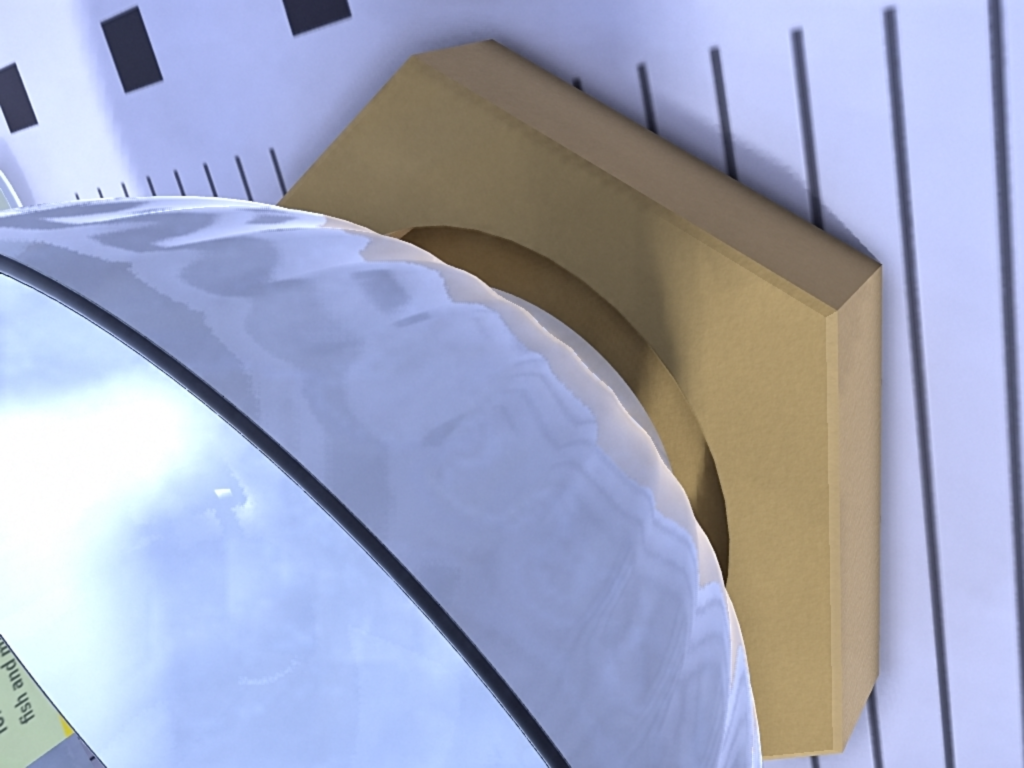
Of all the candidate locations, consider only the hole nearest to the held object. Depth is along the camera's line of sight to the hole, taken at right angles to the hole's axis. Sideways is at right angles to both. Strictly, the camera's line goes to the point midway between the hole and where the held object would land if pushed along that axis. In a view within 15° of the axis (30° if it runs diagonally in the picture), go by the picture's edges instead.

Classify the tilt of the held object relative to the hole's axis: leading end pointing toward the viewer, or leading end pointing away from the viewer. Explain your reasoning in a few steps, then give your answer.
If it were straight, the held object would be seen about 46° from end-on
It's seen about 53° from end-on
Its back end leans 53 - 46 = 7° away from the viewer, so its leading end points toward the viewer
Final answer: toward

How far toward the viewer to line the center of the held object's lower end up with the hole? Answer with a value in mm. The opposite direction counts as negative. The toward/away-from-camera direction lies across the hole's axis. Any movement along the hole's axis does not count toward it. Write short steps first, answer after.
Leading end at [508, 450], hole at [484, 480]
Gap along the axis ≈ 6.2 mm
Pushed straight in, it lands at [532, 432]
Its miss has a component of 67.1 px toward the viewer
Scale that way ≈ 4.43 px/mm
Offset = 67.1 / 4.43 = 15.1 mm
Final answer: -15.1

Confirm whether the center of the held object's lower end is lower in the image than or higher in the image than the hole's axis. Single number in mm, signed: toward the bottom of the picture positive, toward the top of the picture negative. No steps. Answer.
-1.3

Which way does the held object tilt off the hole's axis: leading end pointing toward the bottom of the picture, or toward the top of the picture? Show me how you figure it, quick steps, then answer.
Leading end at [508, 450]
50 mm back along its center line: [246, 704]
If it were straight, that would be at [234, 659]
The difference has a component of 44.7 px toward the bottom of the picture
At about 9.33 px/mm, that's 44.7 / 9.33 = 4.8 mm
Its back end leans asin(4.8 / 50) = 6° that way, so its leading end points toward the top of the picture
Final answer: up
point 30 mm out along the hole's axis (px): [353, 581]
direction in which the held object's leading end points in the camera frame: [0.57, -0.51, 0.64]
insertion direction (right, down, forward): [0.57, -0.39, 0.72]
